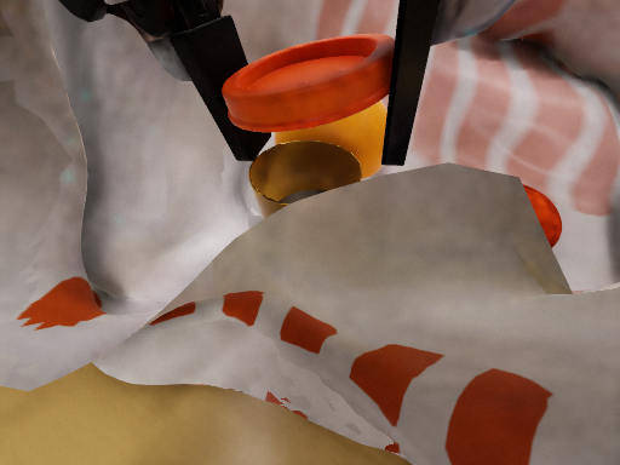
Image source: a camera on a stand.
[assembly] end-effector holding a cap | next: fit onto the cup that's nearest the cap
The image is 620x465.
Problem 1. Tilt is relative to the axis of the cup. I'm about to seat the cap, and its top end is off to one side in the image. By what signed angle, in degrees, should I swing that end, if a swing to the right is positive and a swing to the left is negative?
10°
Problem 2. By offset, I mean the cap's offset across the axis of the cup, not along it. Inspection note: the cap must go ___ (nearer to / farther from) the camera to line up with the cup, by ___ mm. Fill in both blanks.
Nearer to, 4.1 mm
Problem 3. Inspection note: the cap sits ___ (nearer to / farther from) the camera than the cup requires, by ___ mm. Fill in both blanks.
Farther from, 4.1 mm
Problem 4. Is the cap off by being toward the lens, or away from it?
Away from the lens, 4.1 mm.
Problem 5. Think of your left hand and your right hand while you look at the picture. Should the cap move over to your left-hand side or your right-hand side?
It should move over to the left-hand side.
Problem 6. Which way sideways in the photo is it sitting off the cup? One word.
right
